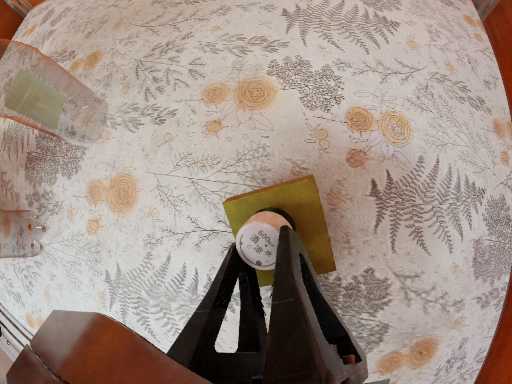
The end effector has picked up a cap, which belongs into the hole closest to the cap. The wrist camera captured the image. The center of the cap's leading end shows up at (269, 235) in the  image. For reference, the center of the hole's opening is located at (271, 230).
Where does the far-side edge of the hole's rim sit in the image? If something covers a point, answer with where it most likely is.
(266, 251)
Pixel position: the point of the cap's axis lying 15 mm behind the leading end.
(260, 247)
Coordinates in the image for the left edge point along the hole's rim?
(248, 224)
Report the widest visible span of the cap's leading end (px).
51 px
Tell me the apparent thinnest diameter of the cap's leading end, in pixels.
44 px
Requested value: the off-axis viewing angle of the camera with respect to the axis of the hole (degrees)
22°
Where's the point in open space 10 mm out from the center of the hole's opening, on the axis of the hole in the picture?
(270, 236)
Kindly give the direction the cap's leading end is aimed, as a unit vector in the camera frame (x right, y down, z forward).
[0.36, -0.24, 0.90]
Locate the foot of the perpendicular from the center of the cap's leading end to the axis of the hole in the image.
(269, 239)
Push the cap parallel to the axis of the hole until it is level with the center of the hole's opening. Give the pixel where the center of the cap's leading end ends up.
(271, 227)
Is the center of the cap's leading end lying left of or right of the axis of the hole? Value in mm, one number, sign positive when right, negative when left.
-0.7
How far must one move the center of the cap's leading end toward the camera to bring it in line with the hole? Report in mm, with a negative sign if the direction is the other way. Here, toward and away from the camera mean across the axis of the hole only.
-2.3
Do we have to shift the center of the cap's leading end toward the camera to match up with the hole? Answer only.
No
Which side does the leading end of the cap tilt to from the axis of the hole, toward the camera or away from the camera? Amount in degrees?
Toward, 4°
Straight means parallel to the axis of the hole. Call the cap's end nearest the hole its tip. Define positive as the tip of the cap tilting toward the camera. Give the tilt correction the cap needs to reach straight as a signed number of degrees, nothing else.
-4
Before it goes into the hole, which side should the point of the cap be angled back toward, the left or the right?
It should be angled back toward the left.
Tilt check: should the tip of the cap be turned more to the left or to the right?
left
